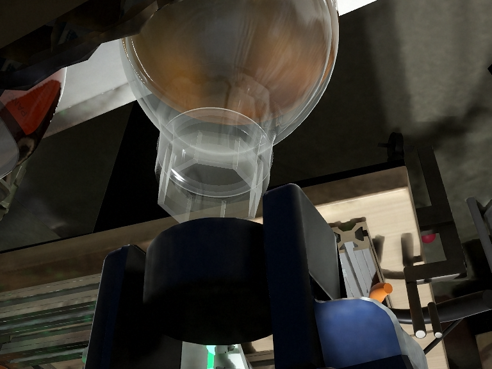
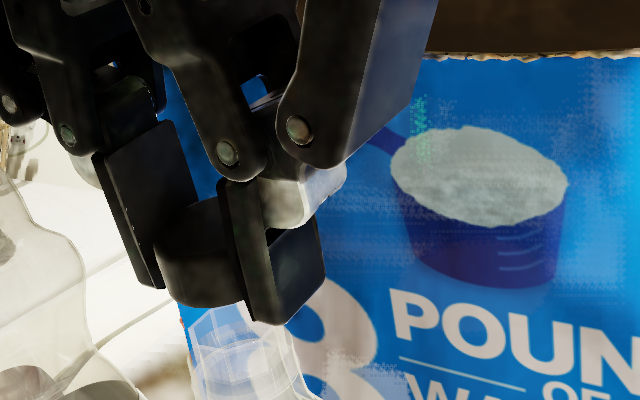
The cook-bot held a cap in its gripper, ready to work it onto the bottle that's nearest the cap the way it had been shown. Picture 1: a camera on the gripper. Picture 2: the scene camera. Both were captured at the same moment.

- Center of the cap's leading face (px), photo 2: [228, 269]
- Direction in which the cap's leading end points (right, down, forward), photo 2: [0.21, 0.85, 0.48]
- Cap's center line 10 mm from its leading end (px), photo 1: [219, 302]

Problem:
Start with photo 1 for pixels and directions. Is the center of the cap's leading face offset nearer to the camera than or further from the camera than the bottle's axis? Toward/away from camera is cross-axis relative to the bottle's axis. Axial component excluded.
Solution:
Nearer

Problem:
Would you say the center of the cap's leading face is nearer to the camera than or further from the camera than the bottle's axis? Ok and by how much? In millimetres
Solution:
Nearer, 1 mm
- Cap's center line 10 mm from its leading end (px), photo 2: [216, 234]

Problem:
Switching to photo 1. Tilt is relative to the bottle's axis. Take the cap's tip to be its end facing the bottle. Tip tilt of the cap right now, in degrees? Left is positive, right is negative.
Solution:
+5°

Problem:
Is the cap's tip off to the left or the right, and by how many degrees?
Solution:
The left, 5°
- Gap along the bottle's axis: 17 mm
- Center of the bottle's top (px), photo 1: [208, 198]
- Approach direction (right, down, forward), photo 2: [0.15, 0.91, 0.39]
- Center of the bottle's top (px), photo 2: [234, 324]

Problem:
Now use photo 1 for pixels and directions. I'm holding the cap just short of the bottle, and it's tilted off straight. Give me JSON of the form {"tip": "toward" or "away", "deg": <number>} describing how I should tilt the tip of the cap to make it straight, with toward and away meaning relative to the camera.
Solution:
{"tip": "away", "deg": 6}
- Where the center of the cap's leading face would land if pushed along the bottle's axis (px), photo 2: [241, 329]
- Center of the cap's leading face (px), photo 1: [219, 258]
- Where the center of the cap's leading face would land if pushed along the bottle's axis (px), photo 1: [225, 197]
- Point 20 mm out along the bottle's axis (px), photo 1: [199, 269]

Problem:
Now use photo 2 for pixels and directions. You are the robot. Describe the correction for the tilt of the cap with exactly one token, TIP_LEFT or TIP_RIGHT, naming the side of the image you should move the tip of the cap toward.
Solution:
TIP_LEFT

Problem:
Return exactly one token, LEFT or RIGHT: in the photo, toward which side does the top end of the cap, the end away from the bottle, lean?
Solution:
LEFT
